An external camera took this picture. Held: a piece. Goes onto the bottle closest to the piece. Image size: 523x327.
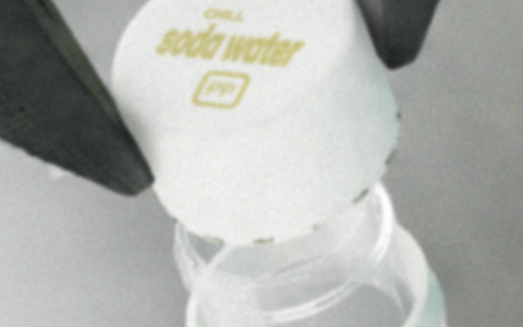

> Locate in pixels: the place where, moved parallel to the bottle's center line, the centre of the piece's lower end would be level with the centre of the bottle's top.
(282, 164)

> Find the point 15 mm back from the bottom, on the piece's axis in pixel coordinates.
(240, 61)

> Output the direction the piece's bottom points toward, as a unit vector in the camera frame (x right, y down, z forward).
[0.23, 0.68, 0.70]

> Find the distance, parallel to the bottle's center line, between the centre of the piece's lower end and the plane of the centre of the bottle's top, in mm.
2.9 mm

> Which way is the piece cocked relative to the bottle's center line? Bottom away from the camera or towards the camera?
away

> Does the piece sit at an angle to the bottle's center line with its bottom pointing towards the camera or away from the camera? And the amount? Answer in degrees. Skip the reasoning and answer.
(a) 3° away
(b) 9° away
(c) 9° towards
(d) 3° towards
a

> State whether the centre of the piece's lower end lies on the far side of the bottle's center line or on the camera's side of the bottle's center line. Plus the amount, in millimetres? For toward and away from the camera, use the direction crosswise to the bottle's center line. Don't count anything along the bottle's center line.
far side, 6.8 mm

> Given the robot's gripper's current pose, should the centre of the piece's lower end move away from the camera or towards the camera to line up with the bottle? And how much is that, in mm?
towards, 6.8 mm

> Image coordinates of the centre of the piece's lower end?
(276, 146)

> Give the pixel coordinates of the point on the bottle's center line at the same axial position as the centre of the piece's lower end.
(269, 190)

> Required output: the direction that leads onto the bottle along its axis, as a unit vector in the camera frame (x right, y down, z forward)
[0.20, 0.73, 0.65]

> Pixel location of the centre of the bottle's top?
(275, 207)

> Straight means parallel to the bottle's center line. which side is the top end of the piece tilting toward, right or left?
left

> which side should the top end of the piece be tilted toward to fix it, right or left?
right
